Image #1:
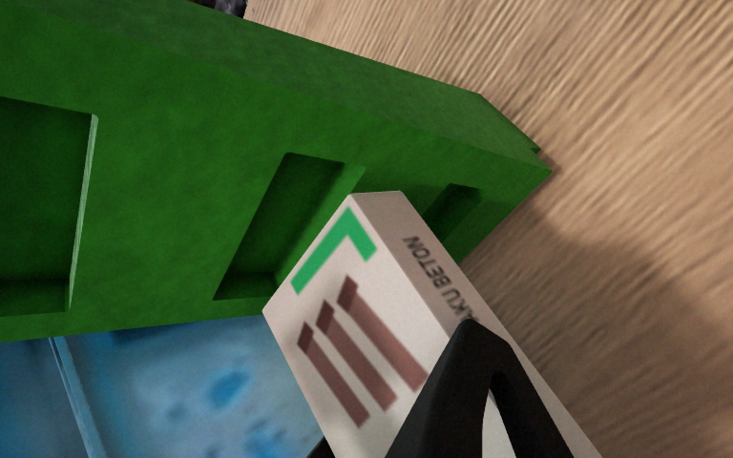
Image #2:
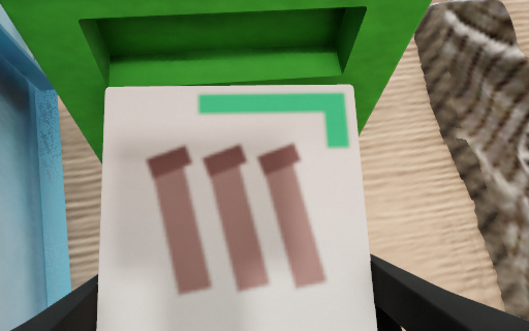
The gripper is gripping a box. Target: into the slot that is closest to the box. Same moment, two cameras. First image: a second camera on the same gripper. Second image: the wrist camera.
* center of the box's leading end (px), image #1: (325, 254)
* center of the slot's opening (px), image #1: (283, 238)
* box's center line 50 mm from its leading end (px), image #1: (403, 382)
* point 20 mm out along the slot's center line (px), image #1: (302, 286)
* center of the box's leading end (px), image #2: (231, 101)
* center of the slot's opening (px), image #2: (228, 51)
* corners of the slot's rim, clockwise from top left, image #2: (77, 19), (368, 6), (342, 75), (108, 89)
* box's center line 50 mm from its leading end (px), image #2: (237, 275)
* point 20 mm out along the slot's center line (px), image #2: (235, 113)
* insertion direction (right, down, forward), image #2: [-0.12, -0.90, 0.41]
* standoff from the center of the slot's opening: 7.0 mm
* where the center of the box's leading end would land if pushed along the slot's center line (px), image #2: (229, 81)
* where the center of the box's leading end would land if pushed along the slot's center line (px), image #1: (319, 239)
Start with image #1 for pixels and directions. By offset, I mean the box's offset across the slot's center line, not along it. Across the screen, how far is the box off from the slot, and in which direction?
11.3 mm to the right
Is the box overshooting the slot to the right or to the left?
right
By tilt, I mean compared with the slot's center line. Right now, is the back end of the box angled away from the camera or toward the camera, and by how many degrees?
Away from the camera, 10 degrees
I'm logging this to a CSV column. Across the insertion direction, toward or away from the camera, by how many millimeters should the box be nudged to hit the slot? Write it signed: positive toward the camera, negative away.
8.7
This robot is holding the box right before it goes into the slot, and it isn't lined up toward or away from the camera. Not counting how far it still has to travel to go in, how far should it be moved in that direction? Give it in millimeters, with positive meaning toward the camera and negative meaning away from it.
+8.7 mm
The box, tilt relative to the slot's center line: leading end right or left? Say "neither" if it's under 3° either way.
left
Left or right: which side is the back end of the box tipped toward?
Right
